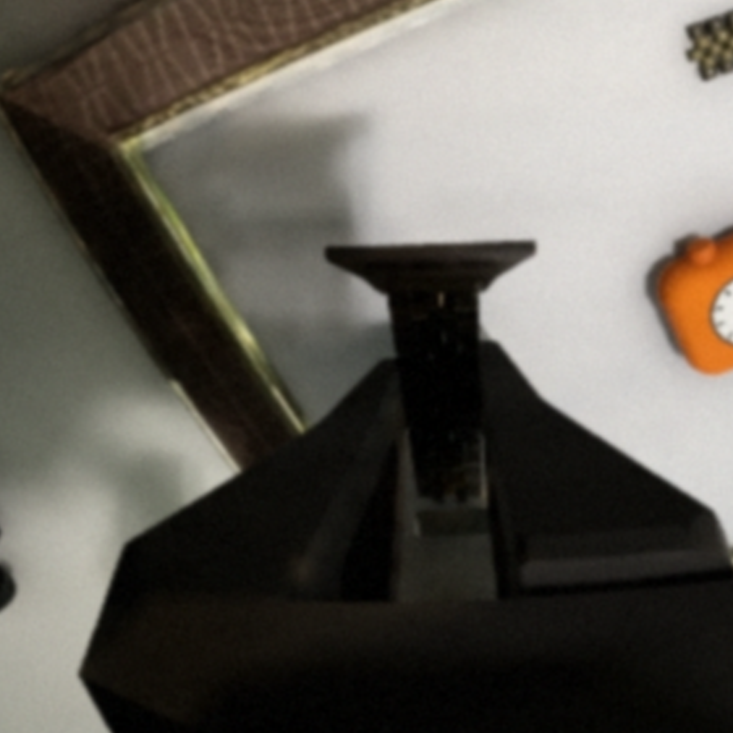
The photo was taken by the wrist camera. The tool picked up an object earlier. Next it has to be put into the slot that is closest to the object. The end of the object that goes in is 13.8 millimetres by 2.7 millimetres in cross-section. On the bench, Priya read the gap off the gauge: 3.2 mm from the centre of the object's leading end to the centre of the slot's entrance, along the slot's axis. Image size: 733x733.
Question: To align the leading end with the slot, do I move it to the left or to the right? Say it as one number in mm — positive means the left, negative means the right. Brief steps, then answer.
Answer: Leading end at [451, 501], slot at [463, 521]
Gap along the axis ≈ 3.2 mm
Pushed straight in, it lands at [452, 513]
Its miss has a component of 9.7 px to the left
Scale that way ≈ 5.33 px/mm
Offset = 9.7 / 5.33 = 1.8 mm
Answer: -1.8

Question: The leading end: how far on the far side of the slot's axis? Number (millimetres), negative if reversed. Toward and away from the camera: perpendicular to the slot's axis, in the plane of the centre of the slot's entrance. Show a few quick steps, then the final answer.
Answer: Leading end at [451, 501], slot at [463, 521]
Gap along the axis ≈ 3.2 mm
Pushed straight in, it lands at [452, 513]
Its miss has a component of 9.6 px further from the camera
Scale that way ≈ 3.69 px/mm
Offset = 9.6 / 3.69 = 2.6 mm
Answer: 2.6

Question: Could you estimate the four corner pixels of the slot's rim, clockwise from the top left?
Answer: [415, 510], [511, 506], [512, 532], [414, 537]

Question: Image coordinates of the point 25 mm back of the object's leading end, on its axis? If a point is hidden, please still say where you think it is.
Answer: [441, 398]

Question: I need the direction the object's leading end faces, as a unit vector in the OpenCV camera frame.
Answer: [0.05, 0.92, 0.39]

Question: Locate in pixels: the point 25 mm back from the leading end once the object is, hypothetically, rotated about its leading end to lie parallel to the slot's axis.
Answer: [437, 398]
